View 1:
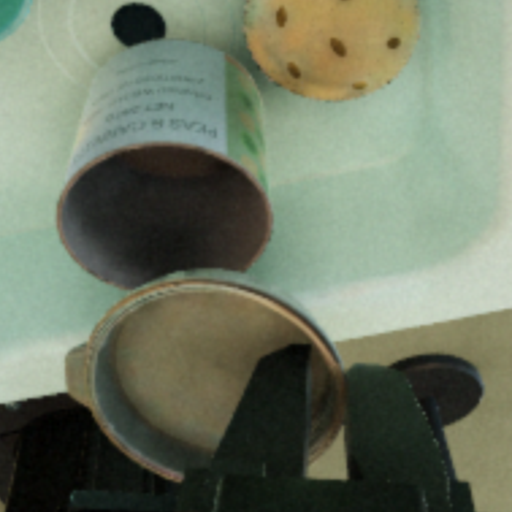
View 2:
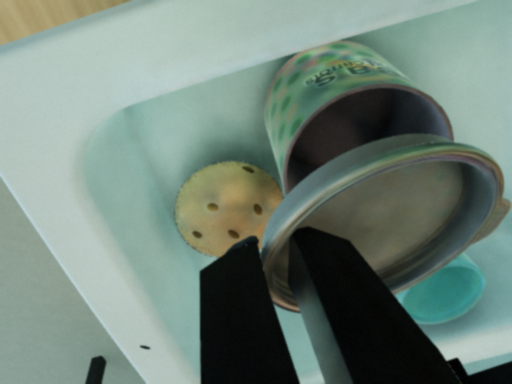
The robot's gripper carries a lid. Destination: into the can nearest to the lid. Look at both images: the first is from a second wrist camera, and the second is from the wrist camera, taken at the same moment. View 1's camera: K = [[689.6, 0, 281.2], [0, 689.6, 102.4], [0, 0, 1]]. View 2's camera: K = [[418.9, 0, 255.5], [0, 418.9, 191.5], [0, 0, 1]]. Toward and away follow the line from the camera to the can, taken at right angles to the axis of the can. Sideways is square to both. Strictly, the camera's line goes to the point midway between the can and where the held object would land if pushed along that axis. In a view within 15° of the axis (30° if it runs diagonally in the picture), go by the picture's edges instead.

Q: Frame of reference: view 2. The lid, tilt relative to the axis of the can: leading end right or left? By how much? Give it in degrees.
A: left, 1°
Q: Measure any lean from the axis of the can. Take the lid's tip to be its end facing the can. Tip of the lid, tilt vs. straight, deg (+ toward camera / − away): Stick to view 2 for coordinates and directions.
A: 17°
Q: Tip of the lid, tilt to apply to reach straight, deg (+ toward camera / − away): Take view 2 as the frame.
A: -17°
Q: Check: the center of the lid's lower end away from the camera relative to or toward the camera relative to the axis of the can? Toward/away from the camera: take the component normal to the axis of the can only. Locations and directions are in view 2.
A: toward
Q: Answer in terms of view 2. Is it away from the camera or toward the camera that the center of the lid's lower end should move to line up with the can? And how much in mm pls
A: away, 15.2 mm
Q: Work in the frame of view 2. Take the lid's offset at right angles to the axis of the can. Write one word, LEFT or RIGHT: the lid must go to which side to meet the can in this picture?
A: RIGHT
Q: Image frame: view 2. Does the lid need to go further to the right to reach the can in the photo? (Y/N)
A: Y
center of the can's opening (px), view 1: (166, 225)
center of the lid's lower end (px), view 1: (219, 365)
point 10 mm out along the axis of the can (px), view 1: (164, 251)
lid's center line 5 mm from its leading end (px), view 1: (215, 379)
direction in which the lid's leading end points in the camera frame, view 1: [0.08, -0.36, 0.93]
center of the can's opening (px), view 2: (368, 167)
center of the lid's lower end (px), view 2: (366, 220)
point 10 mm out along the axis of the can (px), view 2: (377, 182)
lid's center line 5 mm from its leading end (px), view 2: (374, 234)
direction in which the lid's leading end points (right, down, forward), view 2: [-0.27, -0.71, 0.65]
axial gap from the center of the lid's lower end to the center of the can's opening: 40.9 mm
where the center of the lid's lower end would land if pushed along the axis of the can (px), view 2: (328, 149)
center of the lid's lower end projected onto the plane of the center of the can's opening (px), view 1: (218, 245)
